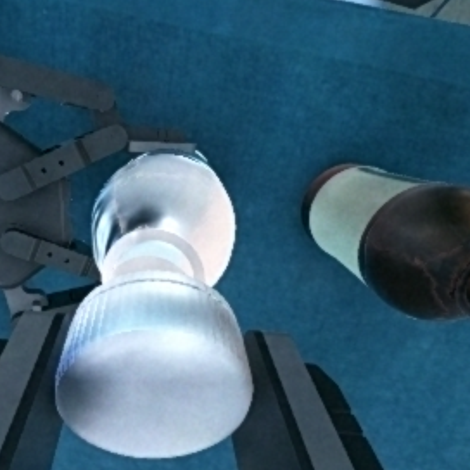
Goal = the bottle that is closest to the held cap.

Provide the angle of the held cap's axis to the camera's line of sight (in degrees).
44

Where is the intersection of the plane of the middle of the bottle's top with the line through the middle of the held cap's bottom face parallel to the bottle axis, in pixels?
(163, 282)

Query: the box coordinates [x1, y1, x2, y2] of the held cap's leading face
[72, 268, 237, 389]

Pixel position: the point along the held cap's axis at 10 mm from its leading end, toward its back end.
(154, 376)

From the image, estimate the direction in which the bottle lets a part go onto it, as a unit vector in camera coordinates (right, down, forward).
[0.03, -0.40, 0.92]

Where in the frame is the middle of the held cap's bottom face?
(155, 337)

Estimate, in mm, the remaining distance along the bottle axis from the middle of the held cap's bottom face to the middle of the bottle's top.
31.1 mm

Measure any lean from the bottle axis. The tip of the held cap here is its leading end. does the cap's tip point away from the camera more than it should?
no

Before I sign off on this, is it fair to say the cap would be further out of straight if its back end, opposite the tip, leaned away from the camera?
Yes

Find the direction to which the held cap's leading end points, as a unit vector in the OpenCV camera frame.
[-0.02, -0.63, 0.78]

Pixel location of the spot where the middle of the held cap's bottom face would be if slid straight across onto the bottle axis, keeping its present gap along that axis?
(135, 359)

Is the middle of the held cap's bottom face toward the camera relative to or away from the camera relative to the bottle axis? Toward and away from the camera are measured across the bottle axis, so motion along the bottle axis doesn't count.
toward

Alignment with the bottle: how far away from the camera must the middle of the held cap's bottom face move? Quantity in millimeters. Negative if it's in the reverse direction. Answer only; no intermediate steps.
5.9

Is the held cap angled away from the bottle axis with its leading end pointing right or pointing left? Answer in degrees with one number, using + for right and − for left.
-5

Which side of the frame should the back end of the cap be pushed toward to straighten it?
Left
